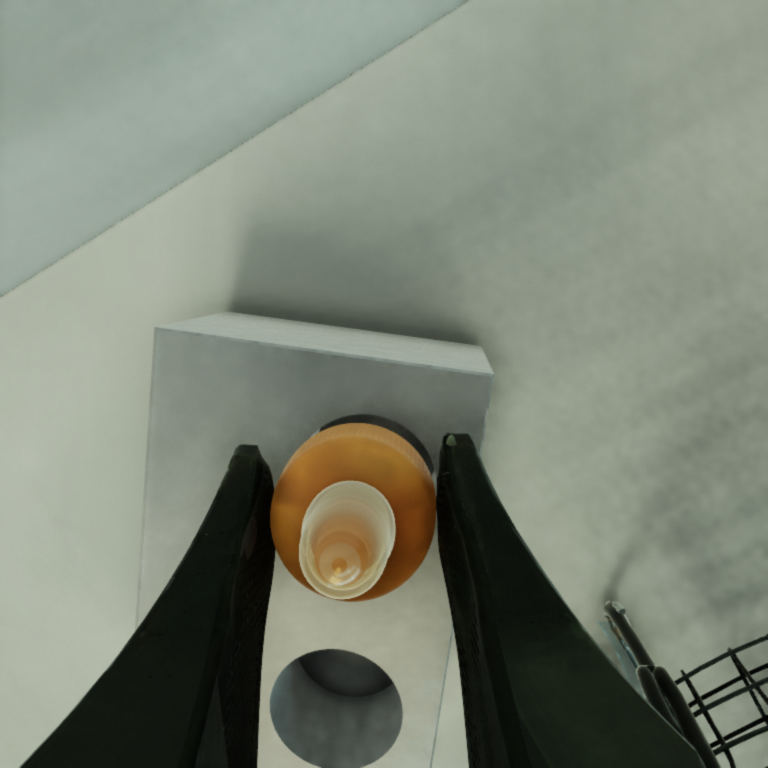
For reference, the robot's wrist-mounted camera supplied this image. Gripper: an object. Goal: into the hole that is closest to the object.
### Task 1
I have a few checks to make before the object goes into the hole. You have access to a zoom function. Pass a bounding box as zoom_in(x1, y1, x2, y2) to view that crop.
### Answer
zoom_in(180, 260, 620, 700)
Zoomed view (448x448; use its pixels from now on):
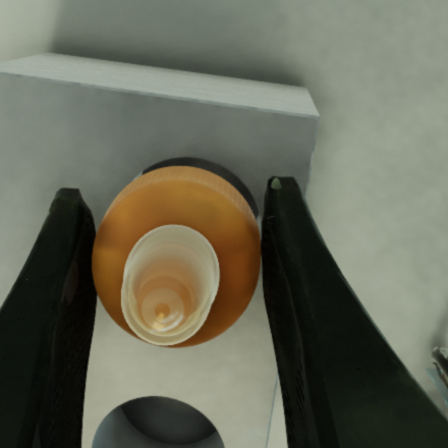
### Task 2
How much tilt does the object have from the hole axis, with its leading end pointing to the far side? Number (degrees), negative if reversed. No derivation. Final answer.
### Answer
13
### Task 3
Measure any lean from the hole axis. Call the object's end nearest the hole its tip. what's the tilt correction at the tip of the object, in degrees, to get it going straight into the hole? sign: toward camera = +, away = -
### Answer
+13°
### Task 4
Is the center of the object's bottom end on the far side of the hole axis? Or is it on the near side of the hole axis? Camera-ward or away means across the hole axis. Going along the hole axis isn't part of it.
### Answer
near side
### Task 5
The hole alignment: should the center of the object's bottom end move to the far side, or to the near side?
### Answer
far side
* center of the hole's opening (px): [187, 228]
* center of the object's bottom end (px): [180, 246]
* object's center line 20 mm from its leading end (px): [173, 261]
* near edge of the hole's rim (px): [212, 161]
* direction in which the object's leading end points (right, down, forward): [0.02, 0.04, 1.00]
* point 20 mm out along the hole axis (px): [176, 260]
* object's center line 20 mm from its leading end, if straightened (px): [165, 285]
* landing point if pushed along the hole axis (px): [189, 220]
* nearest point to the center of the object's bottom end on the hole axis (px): [178, 255]
